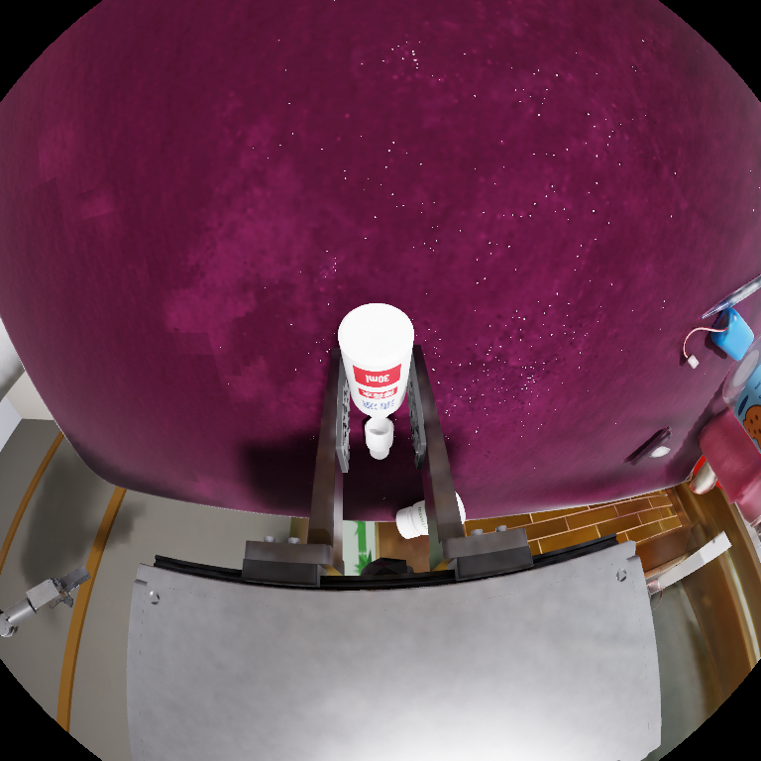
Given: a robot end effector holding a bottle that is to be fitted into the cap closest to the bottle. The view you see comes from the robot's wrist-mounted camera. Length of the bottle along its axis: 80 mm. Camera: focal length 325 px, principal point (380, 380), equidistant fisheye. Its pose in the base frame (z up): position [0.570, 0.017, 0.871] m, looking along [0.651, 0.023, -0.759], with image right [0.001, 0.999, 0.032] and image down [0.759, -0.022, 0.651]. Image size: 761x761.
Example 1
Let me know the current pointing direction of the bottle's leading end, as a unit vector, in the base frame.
[0.92, 0.02, -0.40]
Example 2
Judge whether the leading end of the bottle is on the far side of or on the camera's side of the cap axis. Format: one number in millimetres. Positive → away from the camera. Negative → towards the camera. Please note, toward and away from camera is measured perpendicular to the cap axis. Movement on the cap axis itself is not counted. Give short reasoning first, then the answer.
Leading end at (378, 408), cap at (379, 425)
Gap along the axis ≈ 19.8 mm
Pushed straight in, it lands at (379, 430)
Its miss has a component of 4.1 px towards the camera
Scale that way ≈ 1.19 px/mm
Offset = 4.1 / 1.19 = 3.4 mm
Answer: -3.4
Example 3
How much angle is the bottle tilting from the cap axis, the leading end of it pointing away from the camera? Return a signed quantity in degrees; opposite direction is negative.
24
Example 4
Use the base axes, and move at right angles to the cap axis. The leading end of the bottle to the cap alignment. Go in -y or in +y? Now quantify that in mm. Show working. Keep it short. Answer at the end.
Move right ≈ 0.1 mm, along [0.00, 1.00, 0.02]
Move away from the camera ≈ 3.4 mm, along [0.00, 0.02, -1.00]
y: 0.1 × 1.0 + 3.4 × 0.02 = 0.2 mm
Answer: +y, 0.2 mm
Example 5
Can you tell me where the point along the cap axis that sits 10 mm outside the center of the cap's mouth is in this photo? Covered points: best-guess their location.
(379, 415)
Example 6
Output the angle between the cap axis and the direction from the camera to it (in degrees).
41 degrees
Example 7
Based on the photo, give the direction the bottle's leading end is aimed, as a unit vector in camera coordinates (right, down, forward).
[0.01, 0.44, 0.90]
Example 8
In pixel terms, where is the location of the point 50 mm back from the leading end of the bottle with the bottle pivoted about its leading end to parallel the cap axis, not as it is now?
(378, 335)
